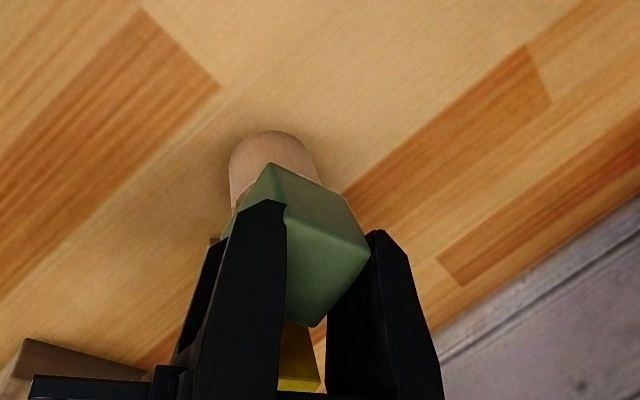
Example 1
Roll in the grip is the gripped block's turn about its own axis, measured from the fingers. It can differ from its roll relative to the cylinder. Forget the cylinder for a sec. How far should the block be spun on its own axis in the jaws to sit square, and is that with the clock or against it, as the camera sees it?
10 degrees against the clock
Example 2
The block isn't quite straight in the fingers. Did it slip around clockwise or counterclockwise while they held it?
It slipped around clockwise, 10 degrees.
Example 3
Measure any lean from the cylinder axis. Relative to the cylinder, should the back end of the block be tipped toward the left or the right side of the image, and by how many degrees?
Toward the left side, 2 degrees
